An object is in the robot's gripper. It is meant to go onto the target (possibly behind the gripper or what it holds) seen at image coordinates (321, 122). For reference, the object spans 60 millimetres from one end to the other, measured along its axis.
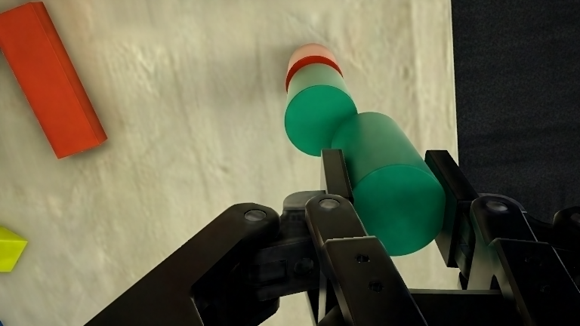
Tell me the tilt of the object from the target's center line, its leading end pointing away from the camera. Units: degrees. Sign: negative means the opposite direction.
-1.4
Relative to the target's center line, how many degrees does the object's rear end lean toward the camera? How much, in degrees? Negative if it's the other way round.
-1.4
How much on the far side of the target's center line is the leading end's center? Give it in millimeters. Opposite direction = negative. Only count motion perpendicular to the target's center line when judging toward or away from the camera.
15
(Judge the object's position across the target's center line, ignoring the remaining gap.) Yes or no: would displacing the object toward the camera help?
Yes
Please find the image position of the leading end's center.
[368, 147]
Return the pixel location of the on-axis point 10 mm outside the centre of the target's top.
[322, 128]
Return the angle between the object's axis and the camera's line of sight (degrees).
20.2 deg
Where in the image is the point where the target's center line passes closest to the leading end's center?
[321, 123]
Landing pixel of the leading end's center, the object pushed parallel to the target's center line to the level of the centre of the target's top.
[367, 145]
